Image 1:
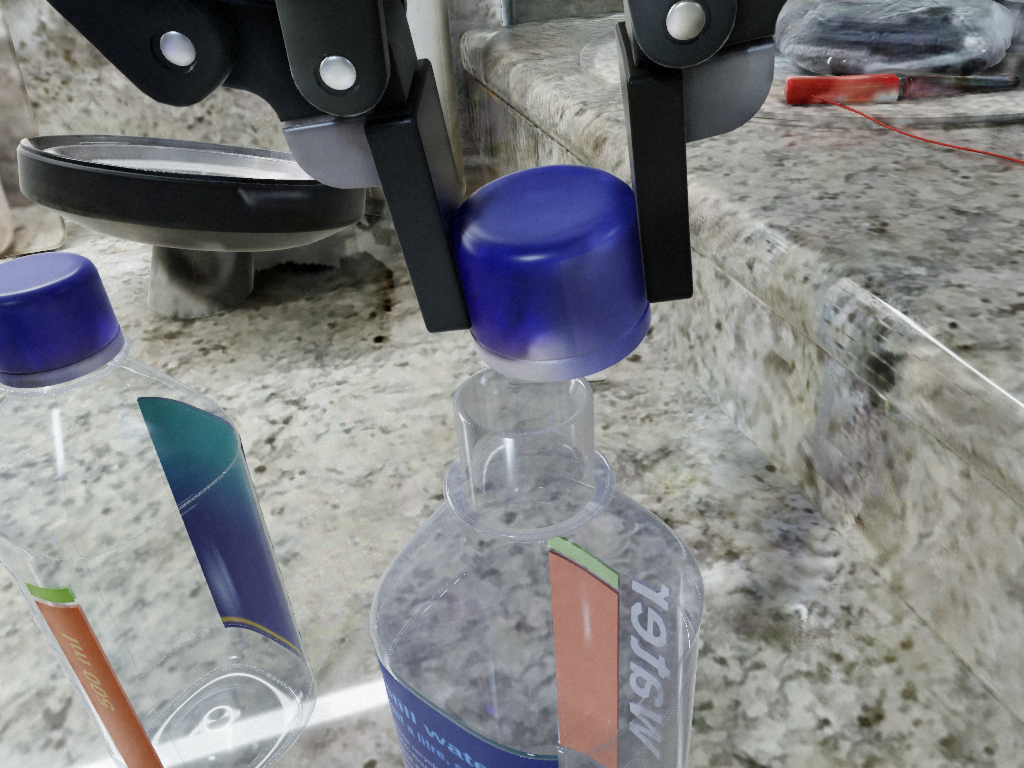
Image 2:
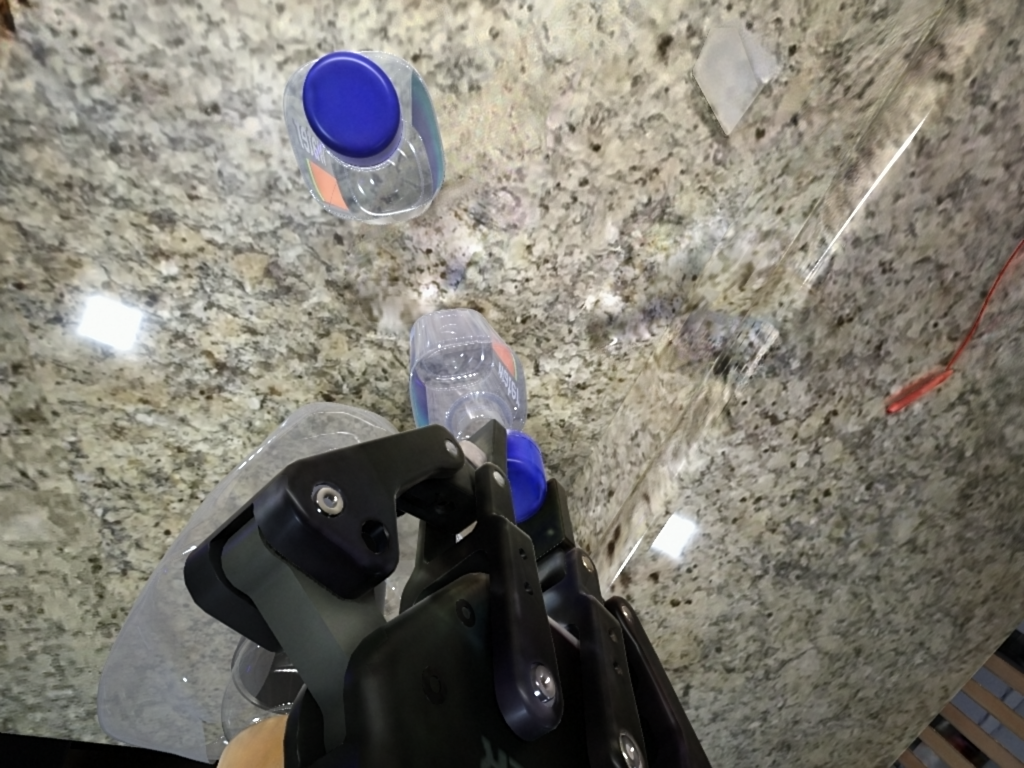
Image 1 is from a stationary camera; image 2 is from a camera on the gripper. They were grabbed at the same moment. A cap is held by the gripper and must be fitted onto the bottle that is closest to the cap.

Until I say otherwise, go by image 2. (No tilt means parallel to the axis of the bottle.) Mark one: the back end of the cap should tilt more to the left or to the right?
right

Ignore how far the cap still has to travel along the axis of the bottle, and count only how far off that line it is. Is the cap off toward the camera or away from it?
away

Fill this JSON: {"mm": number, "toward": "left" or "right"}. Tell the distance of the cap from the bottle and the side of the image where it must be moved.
{"mm": 4.9, "toward": "left"}

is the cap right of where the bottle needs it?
yes

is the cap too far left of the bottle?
no
